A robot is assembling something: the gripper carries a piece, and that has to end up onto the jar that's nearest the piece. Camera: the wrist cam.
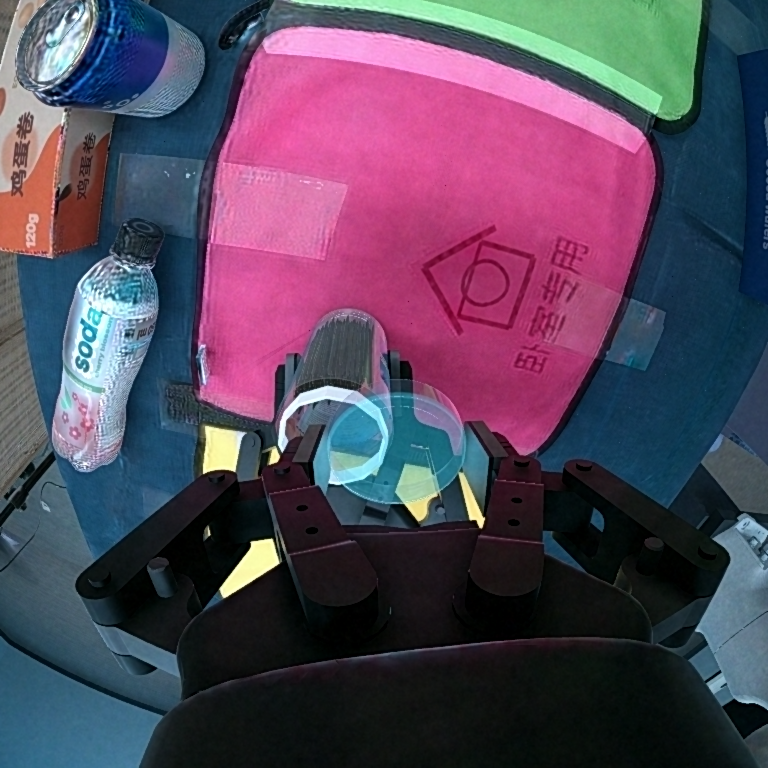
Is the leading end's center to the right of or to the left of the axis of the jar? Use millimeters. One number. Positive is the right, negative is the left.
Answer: 27
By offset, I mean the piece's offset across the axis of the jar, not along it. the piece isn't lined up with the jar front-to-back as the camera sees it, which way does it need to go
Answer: back, away from the camera
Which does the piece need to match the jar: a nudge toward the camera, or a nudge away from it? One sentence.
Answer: It needs a nudge away from the camera.
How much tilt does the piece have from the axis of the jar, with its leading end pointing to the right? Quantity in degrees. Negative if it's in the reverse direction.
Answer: -0.3
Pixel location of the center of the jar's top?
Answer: (332, 444)
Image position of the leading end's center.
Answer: (395, 437)
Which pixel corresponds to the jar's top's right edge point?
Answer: (387, 447)
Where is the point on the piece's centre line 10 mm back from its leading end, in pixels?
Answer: (396, 452)
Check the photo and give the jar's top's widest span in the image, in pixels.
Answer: 109 px
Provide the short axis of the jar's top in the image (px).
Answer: 87 px
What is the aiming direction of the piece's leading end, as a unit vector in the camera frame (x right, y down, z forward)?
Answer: [-0.02, -0.48, 0.88]
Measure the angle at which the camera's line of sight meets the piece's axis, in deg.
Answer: 36.4 degrees
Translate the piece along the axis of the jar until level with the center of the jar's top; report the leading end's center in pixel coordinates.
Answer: (395, 429)
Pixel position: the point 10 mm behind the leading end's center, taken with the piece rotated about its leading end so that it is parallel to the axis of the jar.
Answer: (396, 452)
